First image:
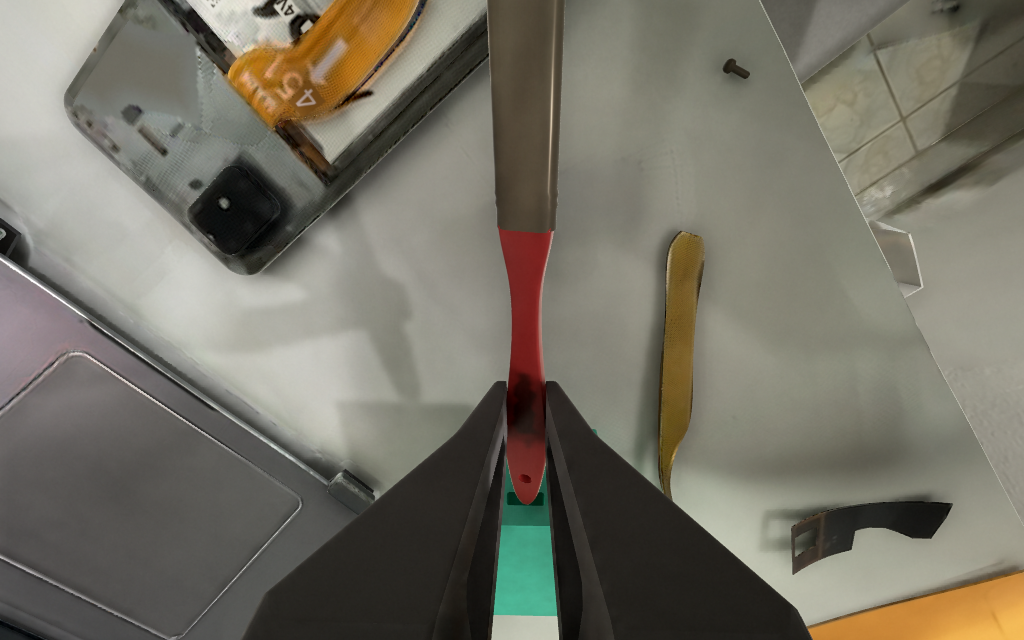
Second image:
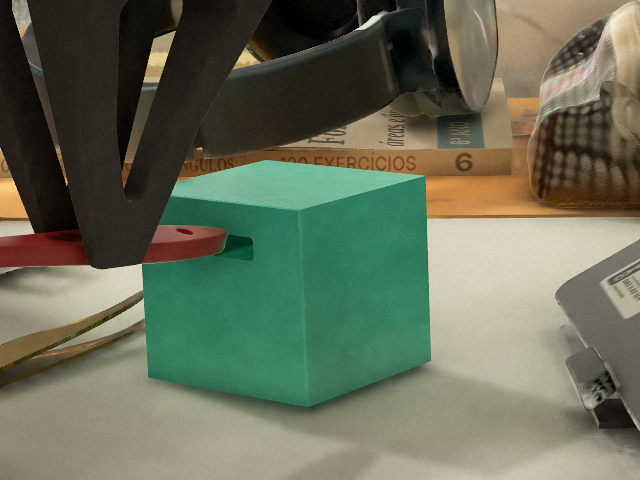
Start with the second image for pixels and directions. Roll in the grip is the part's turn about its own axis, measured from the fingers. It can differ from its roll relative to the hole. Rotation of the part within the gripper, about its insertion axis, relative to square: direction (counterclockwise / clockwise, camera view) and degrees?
clockwise, 14°
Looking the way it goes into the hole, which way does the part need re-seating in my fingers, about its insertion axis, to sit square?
Counterclockwise
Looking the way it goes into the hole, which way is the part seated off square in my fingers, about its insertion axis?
Clockwise
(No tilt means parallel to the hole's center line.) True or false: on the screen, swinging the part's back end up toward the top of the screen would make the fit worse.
True
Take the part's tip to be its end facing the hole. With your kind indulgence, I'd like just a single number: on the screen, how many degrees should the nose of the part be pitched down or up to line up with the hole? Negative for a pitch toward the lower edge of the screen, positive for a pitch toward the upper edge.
+8°
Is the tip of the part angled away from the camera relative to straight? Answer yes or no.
yes
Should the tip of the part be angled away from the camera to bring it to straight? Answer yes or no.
no
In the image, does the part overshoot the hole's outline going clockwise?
Yes.
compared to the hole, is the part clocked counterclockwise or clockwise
clockwise
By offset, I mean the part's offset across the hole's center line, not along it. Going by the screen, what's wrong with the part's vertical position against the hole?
It's high
